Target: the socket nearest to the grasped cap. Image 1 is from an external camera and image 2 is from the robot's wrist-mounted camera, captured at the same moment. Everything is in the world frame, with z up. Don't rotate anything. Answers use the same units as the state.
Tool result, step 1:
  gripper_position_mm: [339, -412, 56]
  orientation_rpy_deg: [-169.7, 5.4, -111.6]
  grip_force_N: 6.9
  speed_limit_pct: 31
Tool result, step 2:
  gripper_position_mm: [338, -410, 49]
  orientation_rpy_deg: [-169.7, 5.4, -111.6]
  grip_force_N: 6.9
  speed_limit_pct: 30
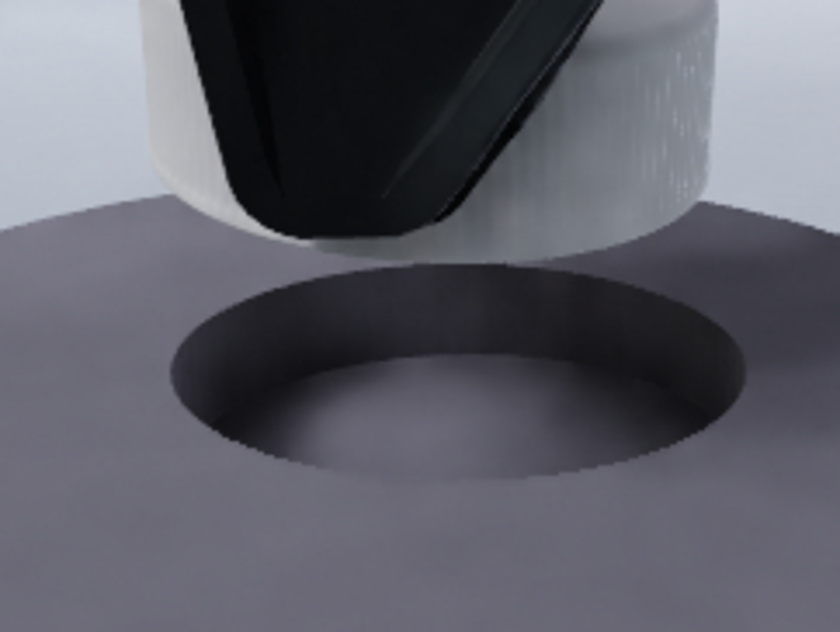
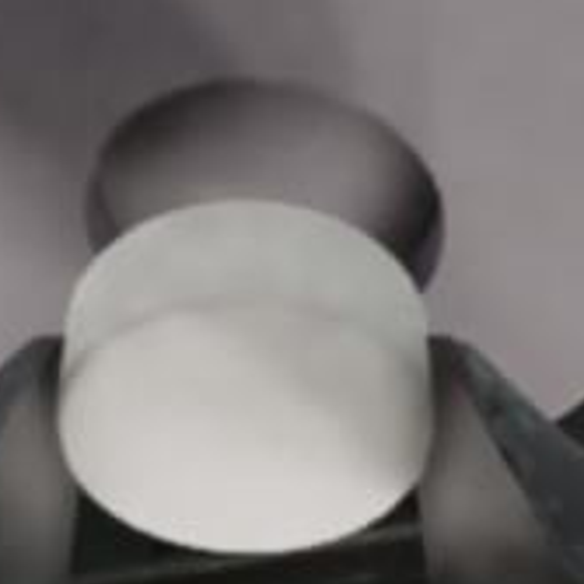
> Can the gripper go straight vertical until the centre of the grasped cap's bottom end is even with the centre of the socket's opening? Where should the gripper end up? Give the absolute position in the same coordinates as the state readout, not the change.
[338, -410, 31]
